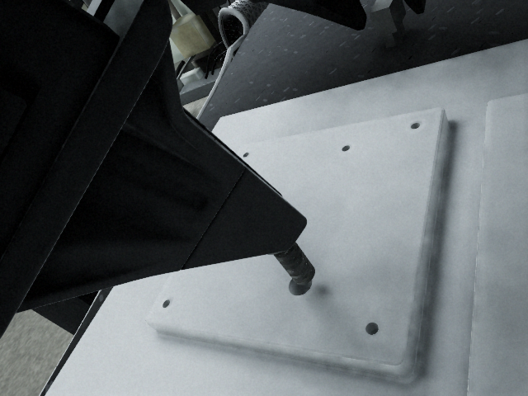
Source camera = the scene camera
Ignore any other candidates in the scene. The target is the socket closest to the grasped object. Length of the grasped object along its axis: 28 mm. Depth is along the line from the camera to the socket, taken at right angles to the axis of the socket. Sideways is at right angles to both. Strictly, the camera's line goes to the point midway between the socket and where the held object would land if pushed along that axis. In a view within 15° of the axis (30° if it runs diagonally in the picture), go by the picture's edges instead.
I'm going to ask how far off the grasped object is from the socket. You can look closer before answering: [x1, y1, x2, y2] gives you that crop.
[260, 230, 360, 330]
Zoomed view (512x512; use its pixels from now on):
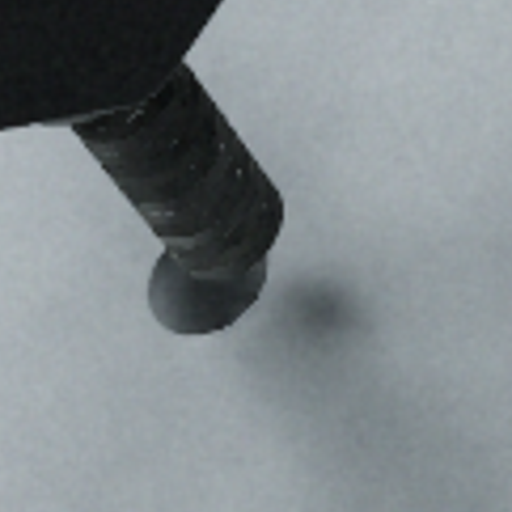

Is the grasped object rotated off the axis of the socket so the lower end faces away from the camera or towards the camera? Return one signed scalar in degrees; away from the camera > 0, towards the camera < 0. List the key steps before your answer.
Lower end at (230, 229)
10 mm back along its center line: (164, 141)
If it were straight, that would be at (162, 143)
The difference has a component of 0.0 px towards the camera
At about 11.19 px/mm, that's 0.0 / 11.19 = 0.0 mm
Its back end leans asin(0.0 / 10) = 0° that way
So: 0

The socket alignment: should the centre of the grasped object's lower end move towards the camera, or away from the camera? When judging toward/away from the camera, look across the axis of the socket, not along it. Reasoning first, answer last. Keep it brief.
Lower end at (230, 229), socket at (207, 275)
Gap along the axis ≈ 5.5 mm
Pushed straight in, it lands at (265, 274)
Its miss has a component of 35.4 px towards the camera
Scale that way ≈ 11.24 px/mm
Offset = 35.4 / 11.24 = 3.1 mm
So: Away

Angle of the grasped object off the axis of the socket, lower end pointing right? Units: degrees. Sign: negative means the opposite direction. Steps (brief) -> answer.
Lower end at (230, 229)
10 mm back along its center line: (164, 141)
If it were straight, that would be at (162, 143)
The difference has a component of 2.3 px right
At about 15.84 px/mm, that's 2.3 / 15.84 = 0.1 mm
Its back end leans asin(0.1 / 10) = 1° that way, so its lower end points left
So: -1

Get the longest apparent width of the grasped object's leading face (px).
123

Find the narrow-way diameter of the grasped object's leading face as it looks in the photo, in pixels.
92
